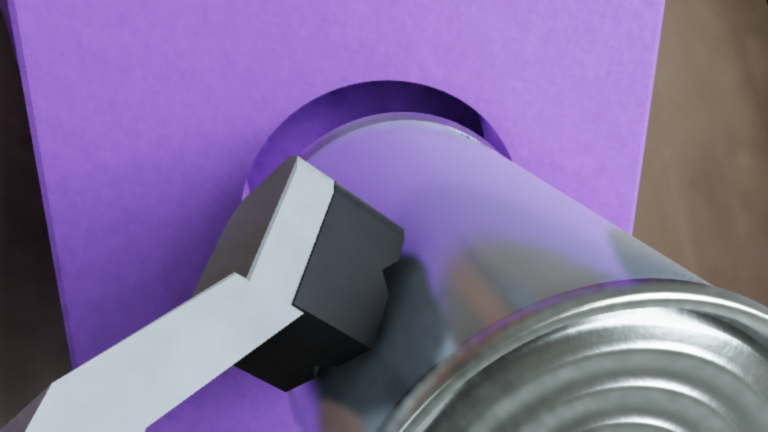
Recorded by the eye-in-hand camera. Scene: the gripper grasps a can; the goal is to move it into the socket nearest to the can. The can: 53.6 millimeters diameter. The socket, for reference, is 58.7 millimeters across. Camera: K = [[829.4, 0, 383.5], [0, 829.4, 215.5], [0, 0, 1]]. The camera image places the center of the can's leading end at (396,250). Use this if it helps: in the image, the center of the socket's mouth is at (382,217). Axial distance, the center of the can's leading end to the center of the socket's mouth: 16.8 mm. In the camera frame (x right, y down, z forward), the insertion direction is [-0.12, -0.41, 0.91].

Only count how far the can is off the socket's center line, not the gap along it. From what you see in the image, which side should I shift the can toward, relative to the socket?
The left

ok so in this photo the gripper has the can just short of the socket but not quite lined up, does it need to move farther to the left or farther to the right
farther to the left

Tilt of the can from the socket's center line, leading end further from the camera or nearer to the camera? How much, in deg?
Further, 5.4°

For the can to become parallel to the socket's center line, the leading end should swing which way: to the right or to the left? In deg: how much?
Right, 7.4°

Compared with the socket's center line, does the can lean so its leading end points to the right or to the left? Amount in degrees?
Left, 7.4°

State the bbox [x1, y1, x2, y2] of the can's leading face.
[255, 112, 527, 377]

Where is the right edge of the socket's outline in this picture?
(517,178)

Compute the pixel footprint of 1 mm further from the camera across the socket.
4.3

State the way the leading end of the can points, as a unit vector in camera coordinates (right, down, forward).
[-0.22, -0.28, 0.93]

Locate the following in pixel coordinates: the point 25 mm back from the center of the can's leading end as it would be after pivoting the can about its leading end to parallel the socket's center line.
(416,318)

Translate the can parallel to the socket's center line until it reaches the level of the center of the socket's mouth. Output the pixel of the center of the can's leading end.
(385,214)
